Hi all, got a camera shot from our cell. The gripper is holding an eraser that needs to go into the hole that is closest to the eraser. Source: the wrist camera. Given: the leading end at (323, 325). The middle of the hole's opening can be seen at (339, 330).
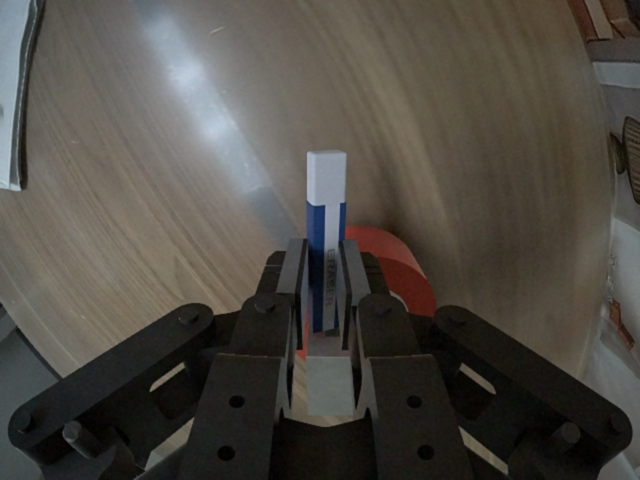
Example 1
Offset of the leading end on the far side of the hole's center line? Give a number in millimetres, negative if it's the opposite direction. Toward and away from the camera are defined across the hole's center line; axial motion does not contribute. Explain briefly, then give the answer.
Leading end at (323, 325), hole at (339, 330)
Gap along the axis ≈ 2.6 mm
Pushed straight in, it lands at (323, 329)
Its miss has a component of 0.1 px to the far side
Scale that way ≈ 1.48 px/mm
Offset = 0.1 / 1.48 = 0.1 mm
So: 0.1

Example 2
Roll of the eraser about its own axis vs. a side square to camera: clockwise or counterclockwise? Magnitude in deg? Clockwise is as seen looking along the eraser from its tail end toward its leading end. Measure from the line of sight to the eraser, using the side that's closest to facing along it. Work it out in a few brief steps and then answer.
Across its leading end, its midline runs from (310, 328) to (336, 322)
Square to the camera, that would run from (309, 325) to (337, 325)
So it's rolled about 22° counterclockwise
So: 22° counterclockwise

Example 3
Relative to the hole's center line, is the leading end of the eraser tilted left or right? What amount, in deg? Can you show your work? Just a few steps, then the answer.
Leading end at (323, 325)
50 mm back along its center line: (325, 221)
If it were straight, that would be at (325, 220)
The difference has a component of 0.7 px right
At about 2.8 px/mm, that's 0.7 / 2.8 = 0.2 mm
Its tail end leans asin(0.2 / 50) = 0° that way
So: 0°

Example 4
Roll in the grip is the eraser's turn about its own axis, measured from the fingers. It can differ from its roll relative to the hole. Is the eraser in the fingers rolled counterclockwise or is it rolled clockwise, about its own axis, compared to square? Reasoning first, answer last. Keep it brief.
Across its leading end, its midline runs from (310, 328) to (336, 322)
Square in the fingers, that would run from (309, 325) to (337, 325)
So it's rolled about 21° counterclockwise
So: Counterclockwise

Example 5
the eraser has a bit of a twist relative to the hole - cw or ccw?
ccw

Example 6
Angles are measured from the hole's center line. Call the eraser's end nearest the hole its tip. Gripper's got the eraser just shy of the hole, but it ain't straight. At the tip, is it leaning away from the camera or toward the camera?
Away

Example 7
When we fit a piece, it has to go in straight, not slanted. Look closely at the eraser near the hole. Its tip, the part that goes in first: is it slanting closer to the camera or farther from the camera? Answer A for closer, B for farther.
B

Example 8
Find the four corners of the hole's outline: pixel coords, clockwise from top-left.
(324, 324), (353, 324), (354, 336), (324, 336)

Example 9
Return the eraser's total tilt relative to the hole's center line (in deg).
2
